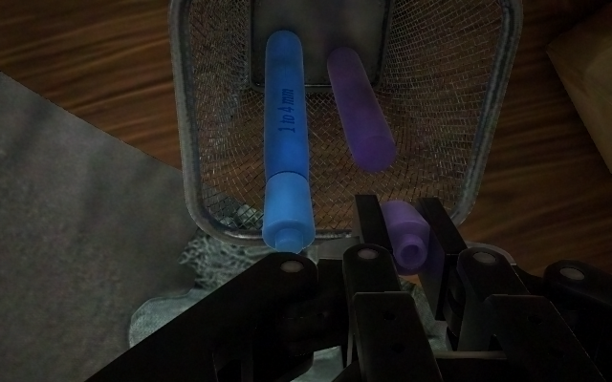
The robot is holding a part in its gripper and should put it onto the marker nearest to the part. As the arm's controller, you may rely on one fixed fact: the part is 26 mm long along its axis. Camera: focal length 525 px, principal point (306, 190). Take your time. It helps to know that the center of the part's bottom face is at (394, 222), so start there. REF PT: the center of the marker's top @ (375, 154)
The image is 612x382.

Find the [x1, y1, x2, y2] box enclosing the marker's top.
[353, 135, 396, 172]

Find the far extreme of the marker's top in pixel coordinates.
(380, 171)

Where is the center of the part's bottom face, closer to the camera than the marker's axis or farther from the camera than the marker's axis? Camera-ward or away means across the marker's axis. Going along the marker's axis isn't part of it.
Farther

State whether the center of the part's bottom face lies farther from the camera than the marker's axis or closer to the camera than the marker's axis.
Farther

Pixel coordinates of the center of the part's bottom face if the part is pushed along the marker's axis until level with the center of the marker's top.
(380, 174)

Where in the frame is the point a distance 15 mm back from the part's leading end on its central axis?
(403, 240)

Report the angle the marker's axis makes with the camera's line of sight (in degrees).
32

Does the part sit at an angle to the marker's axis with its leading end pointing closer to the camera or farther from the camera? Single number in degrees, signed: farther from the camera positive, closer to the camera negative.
+17

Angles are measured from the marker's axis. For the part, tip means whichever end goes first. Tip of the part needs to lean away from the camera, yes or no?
No

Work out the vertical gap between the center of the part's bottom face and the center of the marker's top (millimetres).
29

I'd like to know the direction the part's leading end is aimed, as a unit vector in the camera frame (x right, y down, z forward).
[-0.01, -0.30, 0.95]

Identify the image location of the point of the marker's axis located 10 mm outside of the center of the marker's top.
(379, 169)
